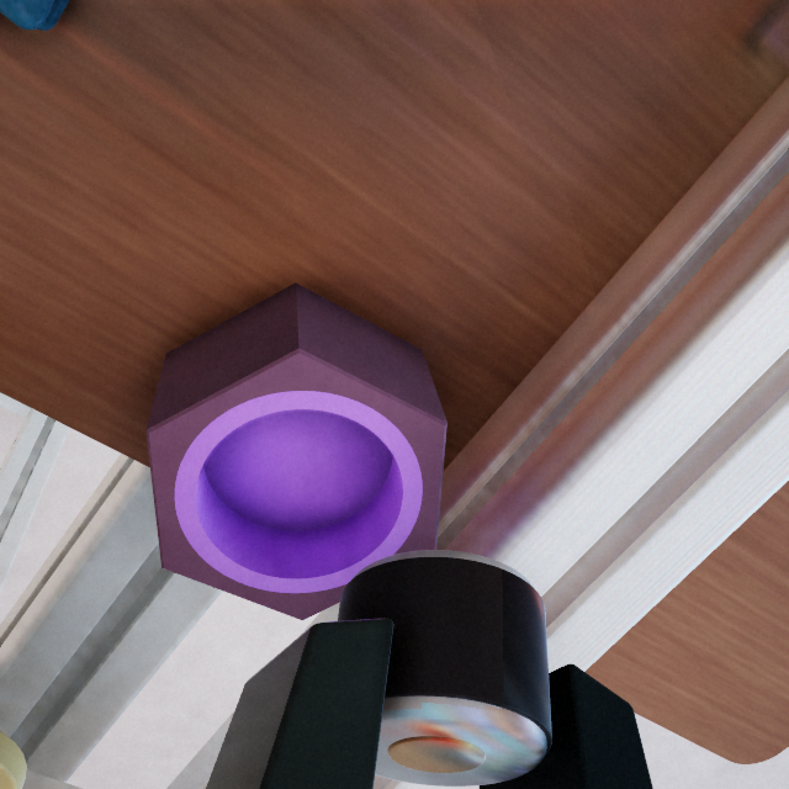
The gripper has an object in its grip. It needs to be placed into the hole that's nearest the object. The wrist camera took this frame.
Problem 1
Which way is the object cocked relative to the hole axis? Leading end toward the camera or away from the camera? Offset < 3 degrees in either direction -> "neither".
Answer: toward
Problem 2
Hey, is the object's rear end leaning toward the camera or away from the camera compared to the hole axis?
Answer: away
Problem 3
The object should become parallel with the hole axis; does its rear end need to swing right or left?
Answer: right
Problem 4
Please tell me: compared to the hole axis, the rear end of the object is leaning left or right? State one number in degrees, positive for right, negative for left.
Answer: -12
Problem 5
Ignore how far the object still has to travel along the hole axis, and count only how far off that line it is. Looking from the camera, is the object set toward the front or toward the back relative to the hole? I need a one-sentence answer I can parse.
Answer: It is set toward the back.
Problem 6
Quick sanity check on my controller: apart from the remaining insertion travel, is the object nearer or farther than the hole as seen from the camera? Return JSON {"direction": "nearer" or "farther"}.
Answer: {"direction": "farther"}
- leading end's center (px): (442, 596)
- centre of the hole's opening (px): (300, 499)
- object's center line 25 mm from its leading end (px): (436, 757)
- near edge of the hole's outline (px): (284, 410)
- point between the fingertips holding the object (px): (439, 655)
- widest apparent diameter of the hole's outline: 208 px
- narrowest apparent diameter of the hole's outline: 168 px
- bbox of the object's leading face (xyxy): [346, 545, 538, 639]
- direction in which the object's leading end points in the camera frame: [0.07, -0.74, 0.66]
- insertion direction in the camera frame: [-0.12, -0.48, 0.87]
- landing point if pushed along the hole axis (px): (417, 497)
